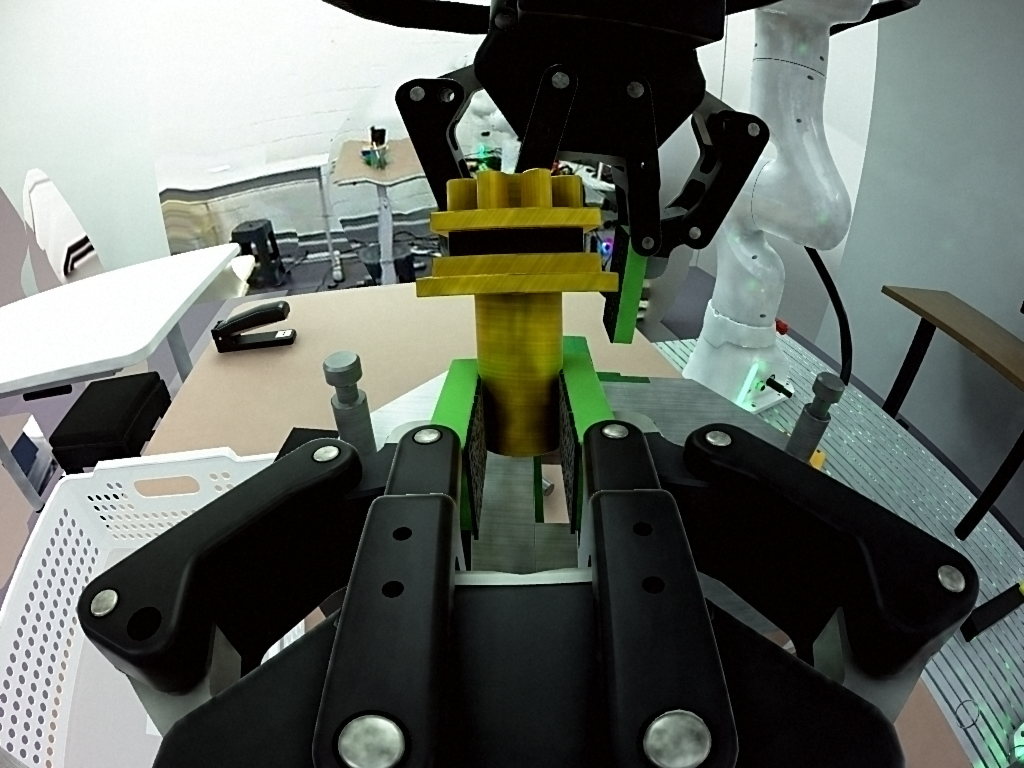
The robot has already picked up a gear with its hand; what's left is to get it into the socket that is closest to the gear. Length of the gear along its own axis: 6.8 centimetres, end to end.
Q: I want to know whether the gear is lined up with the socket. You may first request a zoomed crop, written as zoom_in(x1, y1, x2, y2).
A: zoom_in(180, 160, 710, 690)
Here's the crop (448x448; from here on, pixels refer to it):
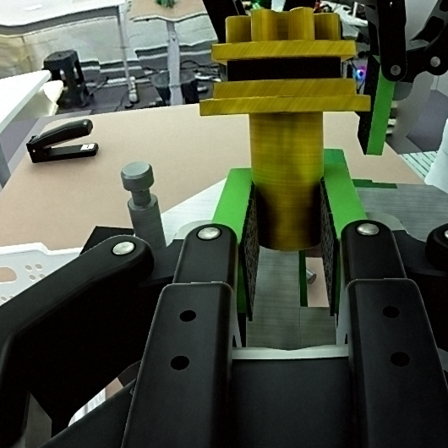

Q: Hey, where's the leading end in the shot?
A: (289, 237)

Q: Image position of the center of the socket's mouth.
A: (350, 266)

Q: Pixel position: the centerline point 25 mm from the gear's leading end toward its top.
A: (287, 161)

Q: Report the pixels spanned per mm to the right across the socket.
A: 2.8

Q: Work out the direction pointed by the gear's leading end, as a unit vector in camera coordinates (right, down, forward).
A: [0.03, 0.96, 0.26]

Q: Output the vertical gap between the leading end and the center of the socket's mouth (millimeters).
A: 13

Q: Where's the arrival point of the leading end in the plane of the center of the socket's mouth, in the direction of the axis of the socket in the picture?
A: (287, 266)

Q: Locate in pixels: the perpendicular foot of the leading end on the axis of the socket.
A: (356, 237)

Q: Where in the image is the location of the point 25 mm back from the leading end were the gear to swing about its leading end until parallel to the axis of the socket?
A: (293, 170)

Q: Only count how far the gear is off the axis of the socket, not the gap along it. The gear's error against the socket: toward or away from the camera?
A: Toward

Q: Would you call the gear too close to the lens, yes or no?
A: Yes

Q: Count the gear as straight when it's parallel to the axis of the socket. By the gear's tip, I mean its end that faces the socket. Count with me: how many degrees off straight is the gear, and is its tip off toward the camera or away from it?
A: 18 degrees, toward the camera.

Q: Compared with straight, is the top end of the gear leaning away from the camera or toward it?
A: Away

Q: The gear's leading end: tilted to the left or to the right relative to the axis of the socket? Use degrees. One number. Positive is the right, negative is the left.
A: 7

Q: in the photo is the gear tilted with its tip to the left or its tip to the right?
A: right
